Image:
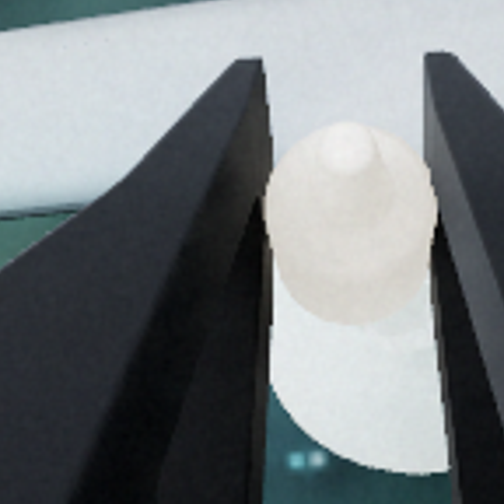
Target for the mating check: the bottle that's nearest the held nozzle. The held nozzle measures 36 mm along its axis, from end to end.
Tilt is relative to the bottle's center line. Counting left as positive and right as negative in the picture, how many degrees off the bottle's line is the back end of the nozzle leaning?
-5°
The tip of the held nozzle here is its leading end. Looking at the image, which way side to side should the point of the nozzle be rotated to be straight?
Right
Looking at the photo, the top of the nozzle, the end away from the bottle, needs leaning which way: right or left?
left
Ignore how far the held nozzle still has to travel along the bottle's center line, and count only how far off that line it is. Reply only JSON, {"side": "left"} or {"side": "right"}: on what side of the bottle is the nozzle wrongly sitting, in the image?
{"side": "left"}
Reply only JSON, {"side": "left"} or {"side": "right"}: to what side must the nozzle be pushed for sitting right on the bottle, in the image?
{"side": "right"}
